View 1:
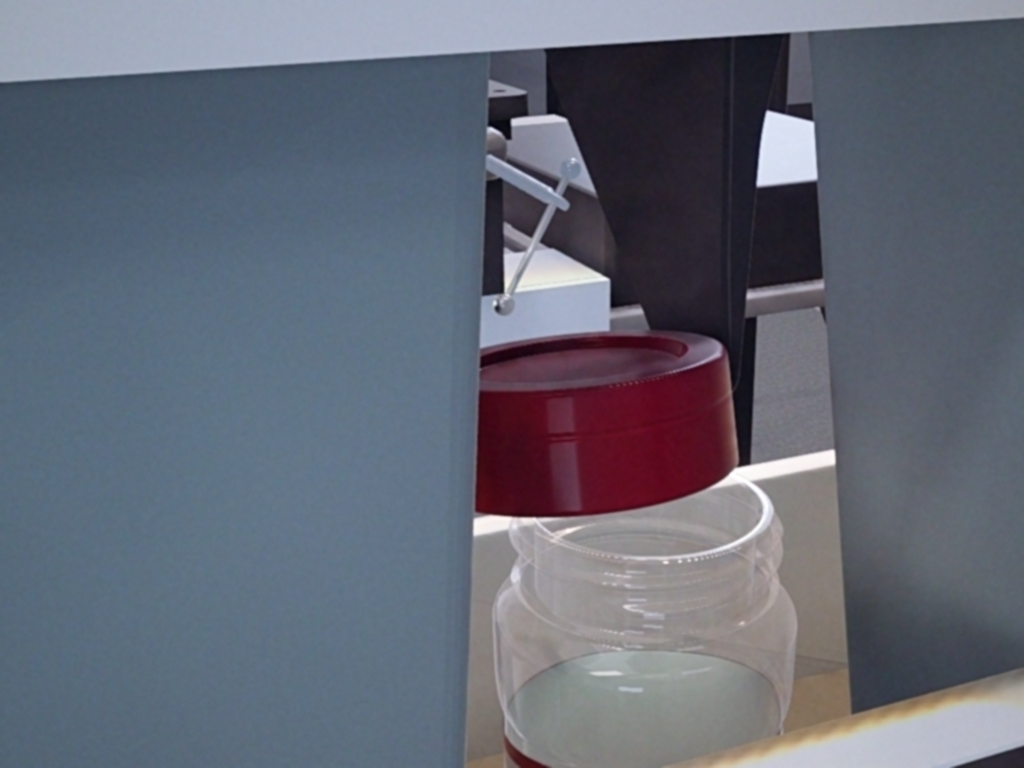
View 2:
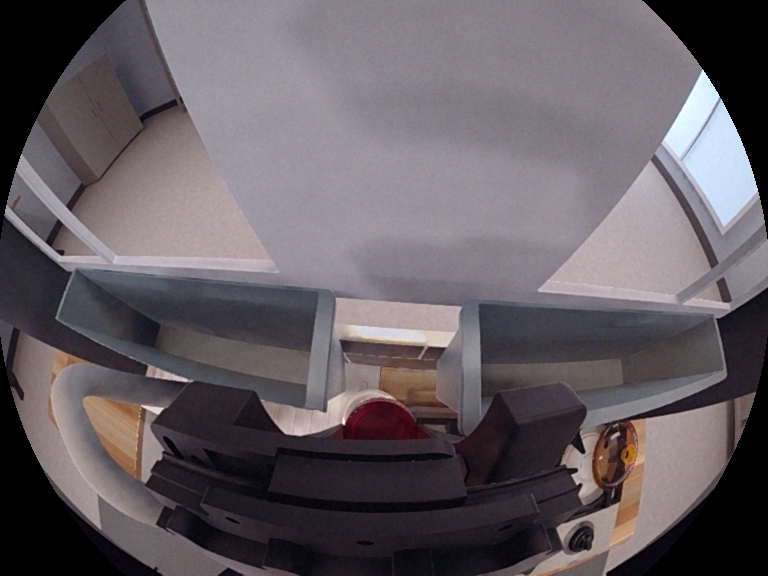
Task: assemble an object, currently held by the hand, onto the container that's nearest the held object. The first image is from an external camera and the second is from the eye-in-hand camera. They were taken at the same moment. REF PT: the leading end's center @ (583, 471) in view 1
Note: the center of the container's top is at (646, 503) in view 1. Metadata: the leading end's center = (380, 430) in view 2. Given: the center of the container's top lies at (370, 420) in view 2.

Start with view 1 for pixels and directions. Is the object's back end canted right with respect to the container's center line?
No
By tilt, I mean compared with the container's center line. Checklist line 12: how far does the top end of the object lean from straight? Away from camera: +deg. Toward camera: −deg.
8°
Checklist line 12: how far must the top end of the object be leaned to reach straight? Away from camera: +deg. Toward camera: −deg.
-8°
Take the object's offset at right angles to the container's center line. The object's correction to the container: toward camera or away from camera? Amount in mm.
Toward camera, 2.0 mm.
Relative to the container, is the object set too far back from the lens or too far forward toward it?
Too far back from the lens, 2.0 mm.
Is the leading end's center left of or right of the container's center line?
Left
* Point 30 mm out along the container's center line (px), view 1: (649, 304)
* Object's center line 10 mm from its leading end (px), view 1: (577, 404)
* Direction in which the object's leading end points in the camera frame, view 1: [0.10, 0.97, 0.20]
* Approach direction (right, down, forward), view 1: [0.02, 0.94, 0.34]
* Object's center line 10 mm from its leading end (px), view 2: (380, 434)
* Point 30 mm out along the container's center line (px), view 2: (367, 422)
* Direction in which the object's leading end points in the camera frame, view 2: [0.00, 0.29, 0.96]
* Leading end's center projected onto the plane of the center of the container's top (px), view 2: (380, 430)
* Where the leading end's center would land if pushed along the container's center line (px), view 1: (583, 497)
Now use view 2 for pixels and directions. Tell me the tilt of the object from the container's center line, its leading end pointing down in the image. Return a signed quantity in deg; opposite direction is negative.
-10
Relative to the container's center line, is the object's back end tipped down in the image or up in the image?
Down
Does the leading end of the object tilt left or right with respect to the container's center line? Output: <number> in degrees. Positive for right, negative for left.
-1
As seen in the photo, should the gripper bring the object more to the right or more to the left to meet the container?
It should bring it more to the left.
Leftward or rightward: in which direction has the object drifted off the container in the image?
Rightward
